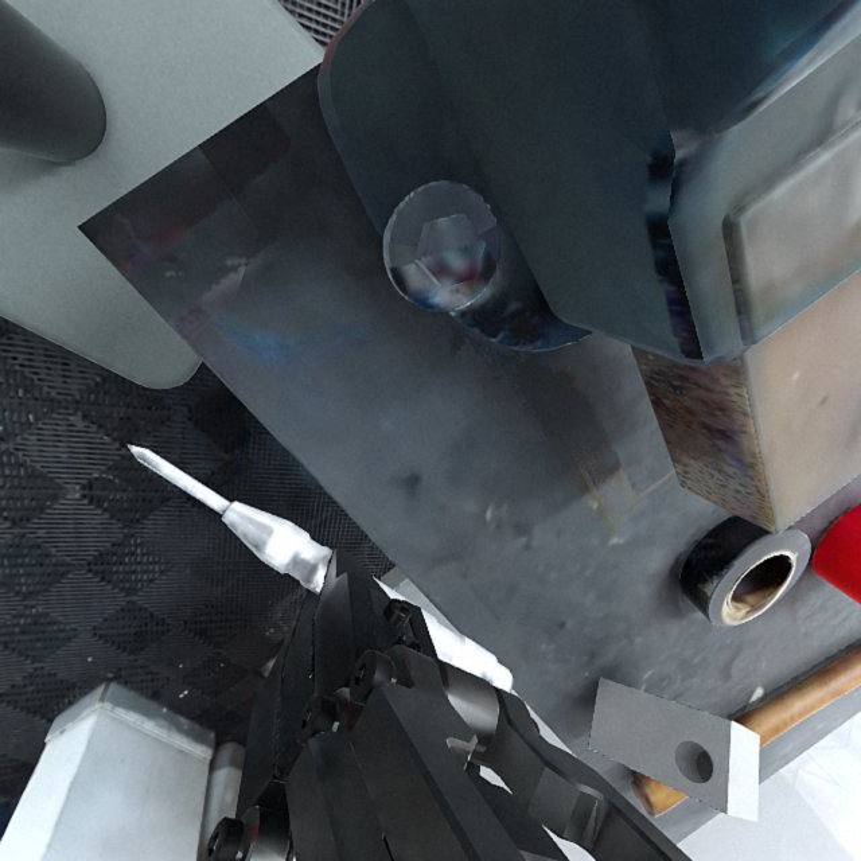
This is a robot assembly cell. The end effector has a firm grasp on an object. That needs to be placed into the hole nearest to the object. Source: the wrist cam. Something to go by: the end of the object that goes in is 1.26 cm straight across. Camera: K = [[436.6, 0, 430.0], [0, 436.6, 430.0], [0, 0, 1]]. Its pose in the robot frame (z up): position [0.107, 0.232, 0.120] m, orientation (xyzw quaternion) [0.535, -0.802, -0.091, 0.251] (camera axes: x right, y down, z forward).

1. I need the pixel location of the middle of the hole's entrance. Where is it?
x=693, y=761
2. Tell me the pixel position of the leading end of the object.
x=505, y=688
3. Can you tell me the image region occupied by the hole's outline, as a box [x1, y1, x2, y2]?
[674, 740, 713, 783]
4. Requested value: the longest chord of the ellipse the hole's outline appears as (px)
47 px
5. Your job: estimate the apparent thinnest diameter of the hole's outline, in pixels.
34 px
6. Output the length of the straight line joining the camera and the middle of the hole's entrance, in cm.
26.6 cm
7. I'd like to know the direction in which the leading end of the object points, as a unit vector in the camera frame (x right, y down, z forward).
[0.81, 0.57, 0.10]
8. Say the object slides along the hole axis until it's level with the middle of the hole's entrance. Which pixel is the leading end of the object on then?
x=681, y=754
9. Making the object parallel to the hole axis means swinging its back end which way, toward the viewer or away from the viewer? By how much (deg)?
toward, 22°
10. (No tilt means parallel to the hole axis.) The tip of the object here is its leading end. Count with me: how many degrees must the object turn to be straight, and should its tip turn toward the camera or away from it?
22 degrees, away from the camera.
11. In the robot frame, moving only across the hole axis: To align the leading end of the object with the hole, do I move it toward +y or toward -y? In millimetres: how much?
-y, 2.3 mm
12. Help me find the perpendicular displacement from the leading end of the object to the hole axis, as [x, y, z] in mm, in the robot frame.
[1.2, -2.3, 4.4]
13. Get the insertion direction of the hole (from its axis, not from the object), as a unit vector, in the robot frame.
[-0.88, -0.47, 0.00]
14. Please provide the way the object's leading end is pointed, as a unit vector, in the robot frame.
[-0.76, -0.51, 0.40]
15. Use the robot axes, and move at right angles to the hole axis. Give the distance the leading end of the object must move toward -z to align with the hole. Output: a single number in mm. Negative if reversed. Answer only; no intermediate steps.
-4.4
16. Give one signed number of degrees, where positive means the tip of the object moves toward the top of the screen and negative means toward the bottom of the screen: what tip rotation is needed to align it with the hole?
10
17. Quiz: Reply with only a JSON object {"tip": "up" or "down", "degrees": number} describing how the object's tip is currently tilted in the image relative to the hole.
{"tip": "down", "degrees": 10}
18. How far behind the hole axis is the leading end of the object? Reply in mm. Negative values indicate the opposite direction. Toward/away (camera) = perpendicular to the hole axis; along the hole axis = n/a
5.1
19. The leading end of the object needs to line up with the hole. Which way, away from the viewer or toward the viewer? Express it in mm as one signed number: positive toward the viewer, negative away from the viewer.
5.1
